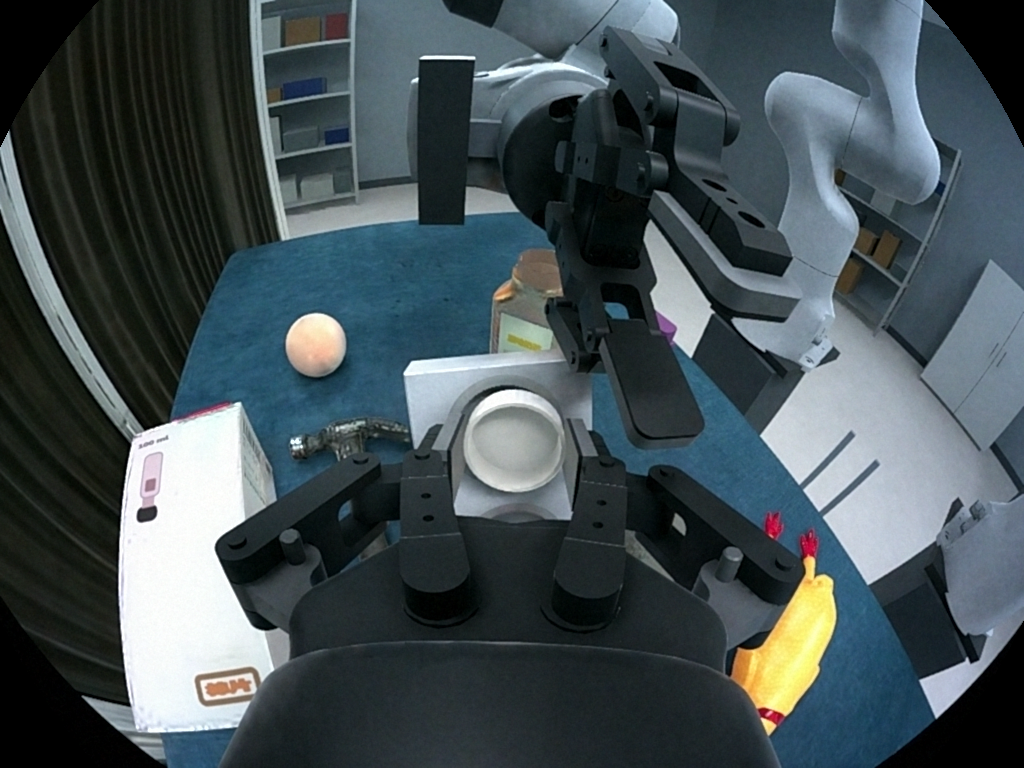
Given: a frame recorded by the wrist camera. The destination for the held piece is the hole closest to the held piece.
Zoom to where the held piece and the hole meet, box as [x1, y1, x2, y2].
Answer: [400, 310, 630, 540]
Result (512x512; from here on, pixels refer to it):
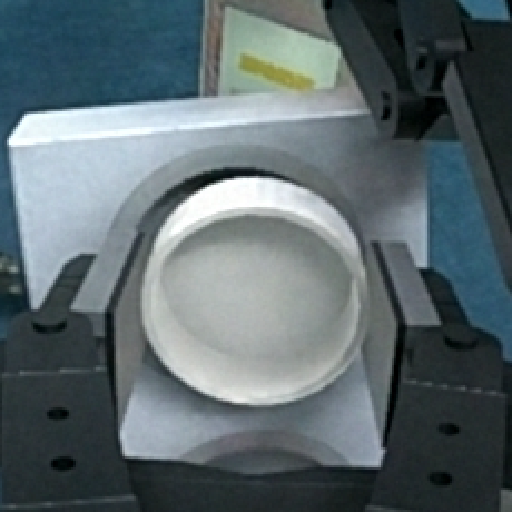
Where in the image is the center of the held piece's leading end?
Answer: (256, 273)
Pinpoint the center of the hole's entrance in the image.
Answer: (236, 275)
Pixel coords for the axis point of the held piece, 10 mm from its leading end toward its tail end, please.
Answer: (255, 297)
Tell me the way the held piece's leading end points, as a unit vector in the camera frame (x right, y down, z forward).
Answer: [0.03, -0.32, 0.95]
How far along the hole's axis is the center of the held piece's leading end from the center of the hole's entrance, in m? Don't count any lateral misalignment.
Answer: 0.0059 m
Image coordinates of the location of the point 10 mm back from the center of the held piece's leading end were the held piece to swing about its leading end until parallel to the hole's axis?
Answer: (264, 293)
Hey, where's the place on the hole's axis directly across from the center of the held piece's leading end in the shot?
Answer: (239, 286)
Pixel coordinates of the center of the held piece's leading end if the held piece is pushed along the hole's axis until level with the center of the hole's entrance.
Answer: (252, 262)
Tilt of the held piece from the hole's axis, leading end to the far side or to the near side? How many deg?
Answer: near side, 1.8°
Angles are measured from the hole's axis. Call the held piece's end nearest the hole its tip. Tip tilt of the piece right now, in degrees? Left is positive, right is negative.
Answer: -10.2°
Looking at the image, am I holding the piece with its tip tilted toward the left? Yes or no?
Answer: No
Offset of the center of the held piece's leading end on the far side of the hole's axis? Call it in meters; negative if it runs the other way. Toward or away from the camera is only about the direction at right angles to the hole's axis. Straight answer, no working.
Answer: -0.0014
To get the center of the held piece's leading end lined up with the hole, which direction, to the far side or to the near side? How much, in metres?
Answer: far side, 0.0014 m
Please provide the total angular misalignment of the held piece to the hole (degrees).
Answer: 10.3°
